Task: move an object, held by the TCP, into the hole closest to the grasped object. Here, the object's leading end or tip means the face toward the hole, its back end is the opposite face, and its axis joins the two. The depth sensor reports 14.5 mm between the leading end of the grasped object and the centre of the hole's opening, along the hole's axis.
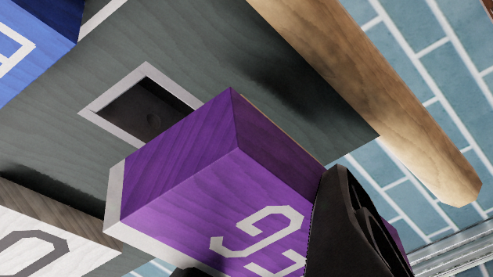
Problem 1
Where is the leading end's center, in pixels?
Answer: [260, 143]
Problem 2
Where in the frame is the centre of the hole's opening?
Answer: [174, 129]
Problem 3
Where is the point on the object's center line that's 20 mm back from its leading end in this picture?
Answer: [271, 202]
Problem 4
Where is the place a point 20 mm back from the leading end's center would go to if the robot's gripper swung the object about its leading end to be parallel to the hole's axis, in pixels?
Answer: [272, 204]
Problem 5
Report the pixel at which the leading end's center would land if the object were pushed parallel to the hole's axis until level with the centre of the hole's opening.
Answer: [254, 106]
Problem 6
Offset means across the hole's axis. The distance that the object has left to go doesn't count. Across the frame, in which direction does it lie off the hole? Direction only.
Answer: right
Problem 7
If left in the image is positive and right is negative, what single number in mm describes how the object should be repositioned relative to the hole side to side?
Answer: +24.6 mm
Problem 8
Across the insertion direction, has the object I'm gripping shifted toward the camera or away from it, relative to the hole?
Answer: It has shifted toward the camera.
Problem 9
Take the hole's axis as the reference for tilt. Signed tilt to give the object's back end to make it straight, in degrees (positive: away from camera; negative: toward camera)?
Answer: +2.6°
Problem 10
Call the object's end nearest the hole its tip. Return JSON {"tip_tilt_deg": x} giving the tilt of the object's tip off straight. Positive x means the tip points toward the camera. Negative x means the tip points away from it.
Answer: {"tip_tilt_deg": -2.6}
